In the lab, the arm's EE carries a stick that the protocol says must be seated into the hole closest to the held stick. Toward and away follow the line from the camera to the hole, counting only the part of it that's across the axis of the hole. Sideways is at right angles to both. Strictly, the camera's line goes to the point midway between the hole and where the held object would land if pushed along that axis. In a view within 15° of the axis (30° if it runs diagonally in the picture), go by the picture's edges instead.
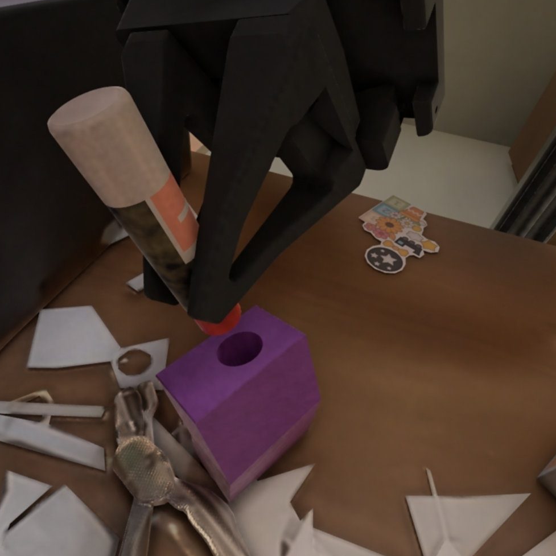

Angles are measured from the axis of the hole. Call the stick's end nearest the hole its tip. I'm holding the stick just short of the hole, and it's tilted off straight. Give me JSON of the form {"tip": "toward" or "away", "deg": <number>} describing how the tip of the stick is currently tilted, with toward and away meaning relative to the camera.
{"tip": "away", "deg": 14.4}
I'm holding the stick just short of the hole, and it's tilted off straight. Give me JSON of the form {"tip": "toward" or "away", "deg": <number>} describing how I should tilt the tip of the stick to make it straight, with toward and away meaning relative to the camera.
{"tip": "toward", "deg": 14.4}
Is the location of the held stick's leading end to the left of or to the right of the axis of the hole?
Left
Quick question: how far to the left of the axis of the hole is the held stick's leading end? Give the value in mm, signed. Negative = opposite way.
2.4
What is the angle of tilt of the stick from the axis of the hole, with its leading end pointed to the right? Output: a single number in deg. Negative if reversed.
6.6
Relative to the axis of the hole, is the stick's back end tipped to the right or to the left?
Left
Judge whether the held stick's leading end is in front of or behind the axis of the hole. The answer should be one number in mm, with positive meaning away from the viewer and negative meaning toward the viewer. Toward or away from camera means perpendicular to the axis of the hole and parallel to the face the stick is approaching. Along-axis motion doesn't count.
4.6
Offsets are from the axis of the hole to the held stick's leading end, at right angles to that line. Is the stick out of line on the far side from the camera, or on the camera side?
On the far side from the camera, 4.6 mm.
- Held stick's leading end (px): (220, 317)
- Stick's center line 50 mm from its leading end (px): (158, 219)
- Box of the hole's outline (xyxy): [216, 331, 262, 366]
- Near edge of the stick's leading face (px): (227, 333)
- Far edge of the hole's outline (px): (234, 334)
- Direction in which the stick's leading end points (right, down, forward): [0.23, 0.61, 0.76]
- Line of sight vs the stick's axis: 40.2°
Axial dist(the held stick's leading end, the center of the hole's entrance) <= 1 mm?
No
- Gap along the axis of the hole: 13.9 mm
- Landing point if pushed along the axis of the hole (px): (231, 343)
